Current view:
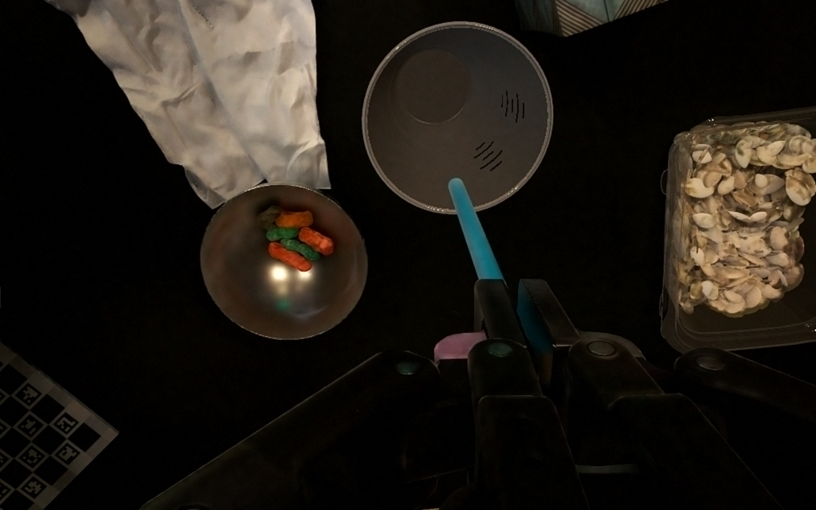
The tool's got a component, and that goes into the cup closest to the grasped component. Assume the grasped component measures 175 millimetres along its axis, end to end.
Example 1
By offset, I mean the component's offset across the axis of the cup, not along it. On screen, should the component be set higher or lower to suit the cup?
higher
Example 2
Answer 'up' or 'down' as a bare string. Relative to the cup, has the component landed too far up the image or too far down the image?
down
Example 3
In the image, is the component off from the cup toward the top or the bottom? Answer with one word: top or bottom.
bottom
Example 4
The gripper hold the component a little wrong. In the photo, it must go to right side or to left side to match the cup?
Right side
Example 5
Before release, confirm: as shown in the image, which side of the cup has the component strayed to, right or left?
Left
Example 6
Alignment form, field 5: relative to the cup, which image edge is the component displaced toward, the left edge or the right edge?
Left edge
